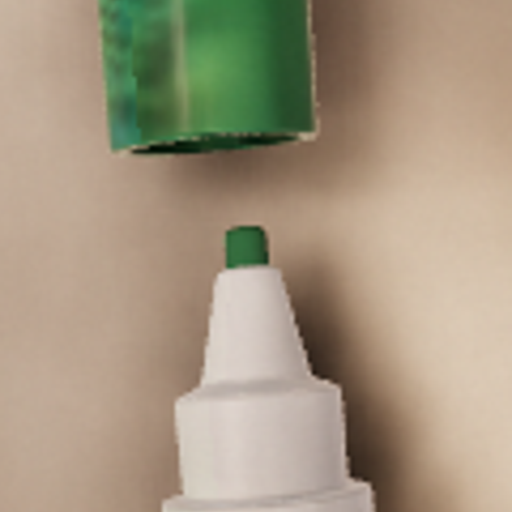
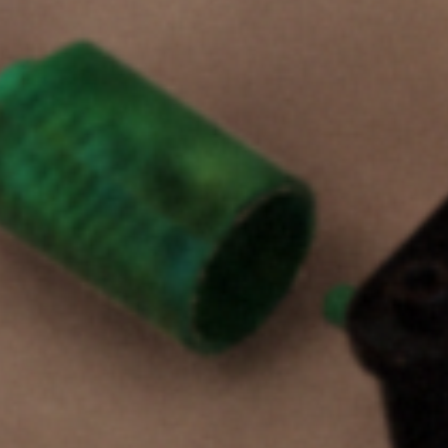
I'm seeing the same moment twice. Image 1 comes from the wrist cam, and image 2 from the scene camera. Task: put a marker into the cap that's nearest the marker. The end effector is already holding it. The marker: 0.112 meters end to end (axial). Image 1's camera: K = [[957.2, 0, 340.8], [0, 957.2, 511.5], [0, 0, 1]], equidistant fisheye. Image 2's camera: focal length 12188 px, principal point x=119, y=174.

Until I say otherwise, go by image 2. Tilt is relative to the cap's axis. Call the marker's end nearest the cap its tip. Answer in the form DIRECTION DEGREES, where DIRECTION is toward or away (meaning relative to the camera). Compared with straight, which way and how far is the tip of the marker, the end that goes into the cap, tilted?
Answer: away 8
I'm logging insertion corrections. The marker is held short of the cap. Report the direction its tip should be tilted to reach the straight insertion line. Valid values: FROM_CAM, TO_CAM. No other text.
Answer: TO_CAM
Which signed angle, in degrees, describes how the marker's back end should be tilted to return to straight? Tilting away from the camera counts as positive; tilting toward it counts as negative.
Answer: +8°
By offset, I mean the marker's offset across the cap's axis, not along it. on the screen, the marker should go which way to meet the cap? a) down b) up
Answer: a
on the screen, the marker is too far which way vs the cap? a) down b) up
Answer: b
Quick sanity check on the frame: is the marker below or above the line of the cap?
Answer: Above
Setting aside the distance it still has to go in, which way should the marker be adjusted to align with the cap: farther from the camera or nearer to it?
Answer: Nearer
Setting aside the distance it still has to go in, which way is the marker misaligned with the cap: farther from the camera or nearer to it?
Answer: Farther
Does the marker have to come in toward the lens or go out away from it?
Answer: in
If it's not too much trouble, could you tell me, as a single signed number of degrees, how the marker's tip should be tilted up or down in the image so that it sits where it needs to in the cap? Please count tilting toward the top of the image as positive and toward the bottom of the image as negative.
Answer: +6°
